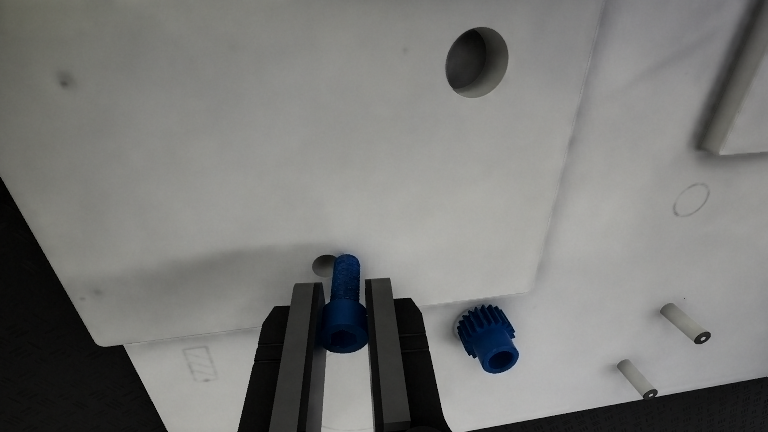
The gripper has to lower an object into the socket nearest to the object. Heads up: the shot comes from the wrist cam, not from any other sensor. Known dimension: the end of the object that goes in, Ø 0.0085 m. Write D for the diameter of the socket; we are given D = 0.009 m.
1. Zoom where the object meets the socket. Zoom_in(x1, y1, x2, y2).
zoom_in(280, 240, 400, 360)
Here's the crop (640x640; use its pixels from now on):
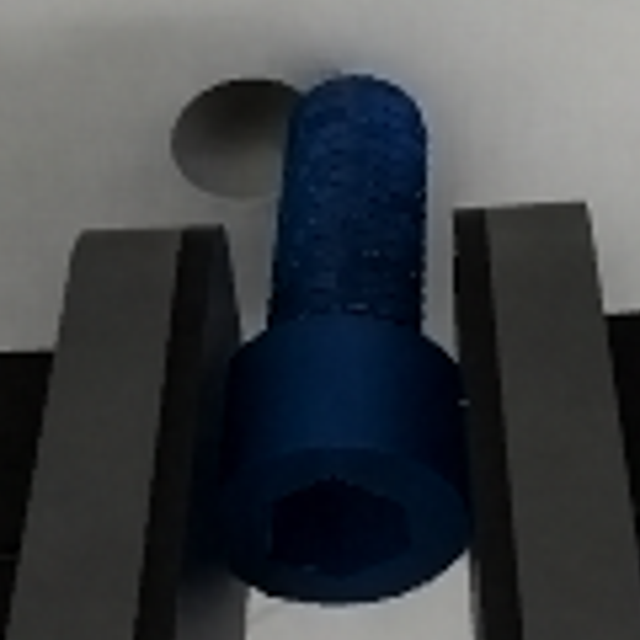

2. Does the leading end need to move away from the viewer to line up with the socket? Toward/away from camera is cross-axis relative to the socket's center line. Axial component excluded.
yes

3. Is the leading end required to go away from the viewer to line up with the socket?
yes

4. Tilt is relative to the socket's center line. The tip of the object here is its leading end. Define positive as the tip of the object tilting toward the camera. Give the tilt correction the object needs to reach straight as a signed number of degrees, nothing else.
-7

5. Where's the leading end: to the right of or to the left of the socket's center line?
right

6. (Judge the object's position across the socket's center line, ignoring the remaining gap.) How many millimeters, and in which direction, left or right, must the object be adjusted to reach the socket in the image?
6.5 mm, left
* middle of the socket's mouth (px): (249, 142)
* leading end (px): (358, 127)
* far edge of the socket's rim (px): (255, 202)
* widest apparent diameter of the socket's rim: 152 px
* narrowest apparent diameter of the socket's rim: 121 px
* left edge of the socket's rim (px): (172, 151)
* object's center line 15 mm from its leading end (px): (348, 323)
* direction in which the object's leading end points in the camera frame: [-0.05, -0.59, 0.80]
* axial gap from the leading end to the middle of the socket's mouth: 1.4 mm
